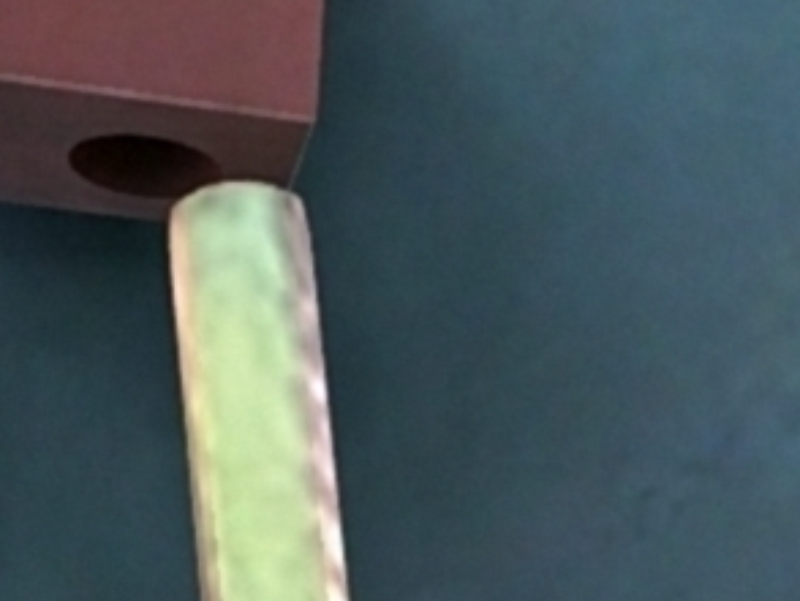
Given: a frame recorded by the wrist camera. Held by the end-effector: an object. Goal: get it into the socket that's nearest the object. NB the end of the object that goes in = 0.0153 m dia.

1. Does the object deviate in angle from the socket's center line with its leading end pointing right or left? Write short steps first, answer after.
Leading end at [236, 199]
30 mm back along its center line: [262, 465]
If it were straight, that would be at [217, 463]
The difference has a component of 44.9 px right
At about 9.28 px/mm, that's 44.9 / 9.28 = 4.8 mm
Its rear end leans asin(4.8 / 30) = 9° that way, so its leading end points left
=> Left

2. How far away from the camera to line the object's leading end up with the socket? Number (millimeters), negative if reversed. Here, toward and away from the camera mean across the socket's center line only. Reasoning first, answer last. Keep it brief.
Leading end at [236, 199], socket at [146, 168]
Gap along the axis ≈ 3.8 mm
Pushed straight in, it lands at [238, 167]
Its miss has a component of 10.9 px toward the camera
Scale that way ≈ 3.6 px/mm
Offset = 10.9 / 3.6 = 3.0 mm
=> 3.0

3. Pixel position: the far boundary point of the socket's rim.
[146, 197]

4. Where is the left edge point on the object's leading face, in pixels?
[169, 202]

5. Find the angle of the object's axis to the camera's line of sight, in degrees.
70 deg

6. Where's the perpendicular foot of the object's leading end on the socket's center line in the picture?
[143, 199]
